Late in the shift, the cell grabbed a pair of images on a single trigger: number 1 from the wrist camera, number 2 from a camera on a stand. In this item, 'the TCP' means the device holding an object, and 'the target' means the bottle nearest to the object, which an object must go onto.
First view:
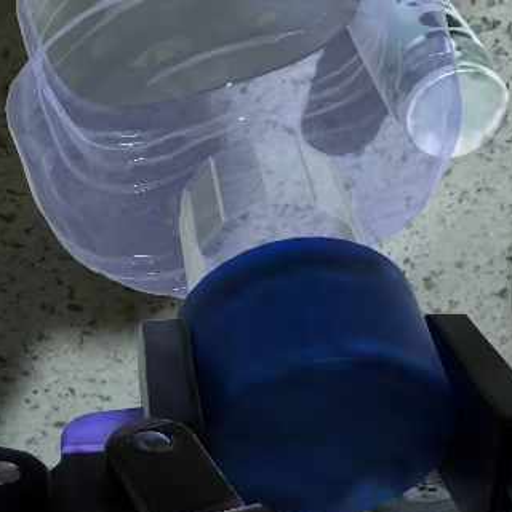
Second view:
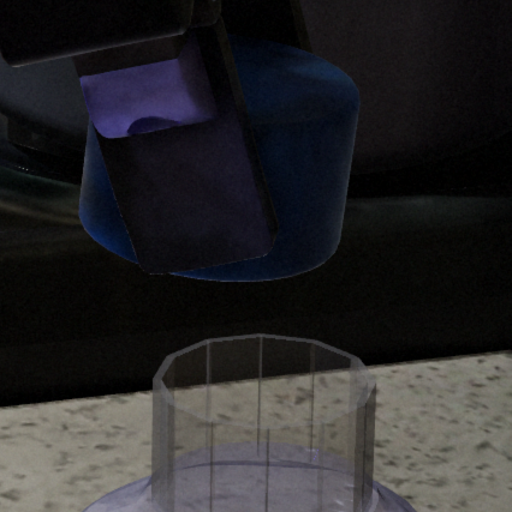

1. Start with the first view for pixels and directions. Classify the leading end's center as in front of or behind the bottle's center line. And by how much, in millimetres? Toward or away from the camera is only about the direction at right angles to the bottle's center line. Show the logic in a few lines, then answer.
The first view: leading end at (291, 325), bottle at (278, 274)
The second view: leading end at (207, 231), bottle at (264, 380)
Let g be the gap along the axis, d the offset away from the first view's camera, and s the offset to the right in the first view
s ≈ 0.1 mm
In the first view it looks 9.1 mm out along the axis: 0.62 g + 0.78 d = 9.1
In the second view it looks 23.6 mm out along the axis: 0.9 g + 0.05 d + 0.43 s = 23.6
Solving: g = 26.7 mm, d = -9.6 mm
Answer: In front, 9.6 mm
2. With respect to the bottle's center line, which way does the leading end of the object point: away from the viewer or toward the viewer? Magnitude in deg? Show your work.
Leading end at (291, 325)
20 mm back along its center line: (314, 416)
If it were straight, that would be at (313, 408)
The difference has a component of 9.2 px away from the viewer
At about 4.4 px/mm, that's 9.2 / 4.4 = 2.1 mm
Its back end leans asin(2.1 / 20) = 6° that way, so its leading end points toward the viewer
Answer: Toward, 6 degrees
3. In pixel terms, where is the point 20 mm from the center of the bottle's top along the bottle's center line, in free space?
(295, 340)
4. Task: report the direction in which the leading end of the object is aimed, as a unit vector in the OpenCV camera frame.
[-0.08, -0.73, 0.68]
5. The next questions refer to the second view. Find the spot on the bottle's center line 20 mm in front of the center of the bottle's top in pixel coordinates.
(266, 268)
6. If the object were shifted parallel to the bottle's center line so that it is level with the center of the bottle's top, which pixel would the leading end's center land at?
(205, 381)
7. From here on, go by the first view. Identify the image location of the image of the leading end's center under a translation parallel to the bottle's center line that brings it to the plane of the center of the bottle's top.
(269, 235)
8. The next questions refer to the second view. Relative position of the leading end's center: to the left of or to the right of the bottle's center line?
Left
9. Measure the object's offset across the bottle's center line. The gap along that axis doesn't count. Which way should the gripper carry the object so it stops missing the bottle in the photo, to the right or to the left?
It should carry it to the right.
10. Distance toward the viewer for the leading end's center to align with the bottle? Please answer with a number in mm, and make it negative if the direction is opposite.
-1.1
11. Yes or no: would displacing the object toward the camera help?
No
